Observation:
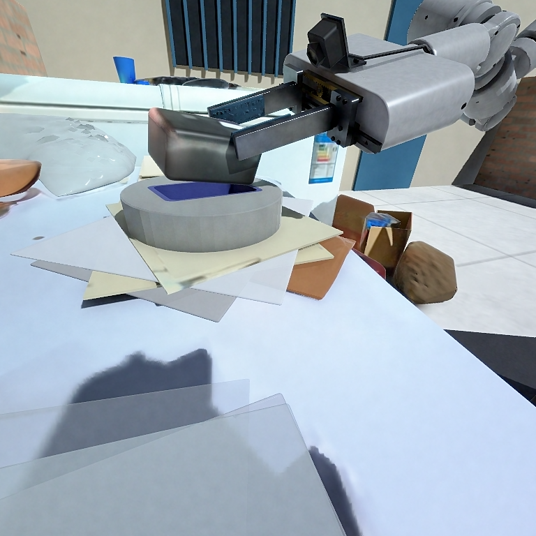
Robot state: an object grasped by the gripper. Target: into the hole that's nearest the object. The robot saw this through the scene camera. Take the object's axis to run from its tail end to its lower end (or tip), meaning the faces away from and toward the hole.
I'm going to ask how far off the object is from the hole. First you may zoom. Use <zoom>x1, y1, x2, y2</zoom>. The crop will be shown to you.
<zoom>110, 90, 320, 300</zoom>
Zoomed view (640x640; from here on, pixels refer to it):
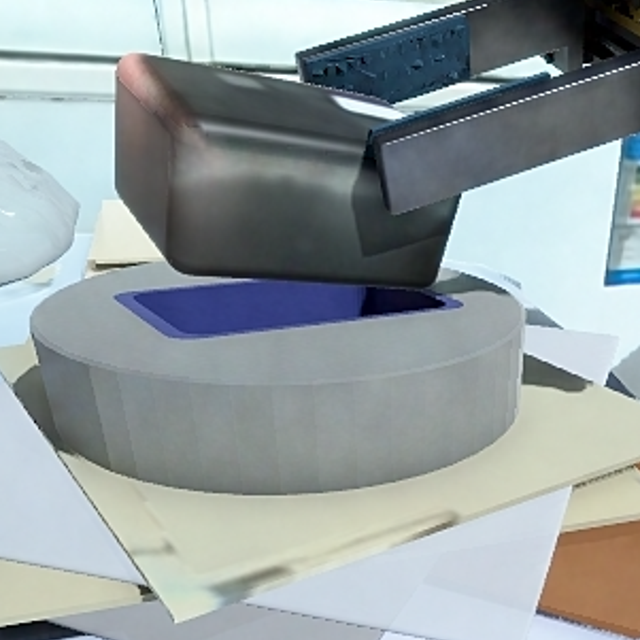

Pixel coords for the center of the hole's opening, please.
(292, 300)

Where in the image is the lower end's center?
(281, 250)

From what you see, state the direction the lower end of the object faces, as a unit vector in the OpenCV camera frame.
[-0.31, 0.71, 0.63]

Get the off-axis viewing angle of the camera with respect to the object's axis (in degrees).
66 deg

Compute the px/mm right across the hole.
3.3

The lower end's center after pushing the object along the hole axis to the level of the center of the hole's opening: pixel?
(286, 302)

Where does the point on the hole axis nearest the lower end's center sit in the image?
(288, 248)

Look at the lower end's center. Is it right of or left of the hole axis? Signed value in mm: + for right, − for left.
-2.0

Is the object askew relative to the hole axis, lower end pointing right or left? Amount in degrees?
Left, 13 deg

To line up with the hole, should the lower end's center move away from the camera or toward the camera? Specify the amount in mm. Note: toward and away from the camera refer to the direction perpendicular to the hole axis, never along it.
Can't tell exactly from this view: somewhere between 0.0 mm and 12.0 mm away. I'd look again from closer, or from another side.

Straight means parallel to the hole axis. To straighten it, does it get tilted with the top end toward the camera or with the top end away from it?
Top away

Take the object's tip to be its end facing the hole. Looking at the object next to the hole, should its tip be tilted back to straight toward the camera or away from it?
Its tip should be tilted back toward the camera.
